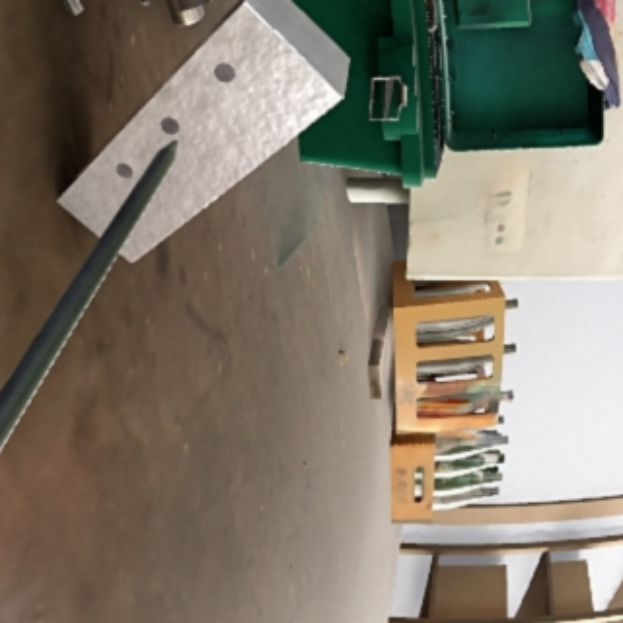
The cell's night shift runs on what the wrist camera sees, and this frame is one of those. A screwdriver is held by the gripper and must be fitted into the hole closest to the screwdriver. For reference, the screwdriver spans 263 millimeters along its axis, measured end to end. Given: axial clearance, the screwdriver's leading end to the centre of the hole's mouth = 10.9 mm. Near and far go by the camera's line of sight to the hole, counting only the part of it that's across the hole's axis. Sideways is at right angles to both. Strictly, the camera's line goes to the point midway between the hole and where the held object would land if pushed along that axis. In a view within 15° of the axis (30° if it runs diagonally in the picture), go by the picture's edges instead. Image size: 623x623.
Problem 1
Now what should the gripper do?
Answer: Move the screwdriver 4 mm left and 4 mm to the far side. Then guide it straight in.

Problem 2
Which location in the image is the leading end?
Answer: (175, 142)

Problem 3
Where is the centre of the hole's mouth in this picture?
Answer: (169, 126)

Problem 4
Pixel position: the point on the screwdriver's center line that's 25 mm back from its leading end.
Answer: (144, 189)

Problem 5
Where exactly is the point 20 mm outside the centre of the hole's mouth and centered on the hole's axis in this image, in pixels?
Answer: (147, 159)

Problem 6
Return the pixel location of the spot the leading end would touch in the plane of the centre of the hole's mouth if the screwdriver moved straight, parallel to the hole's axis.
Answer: (186, 124)
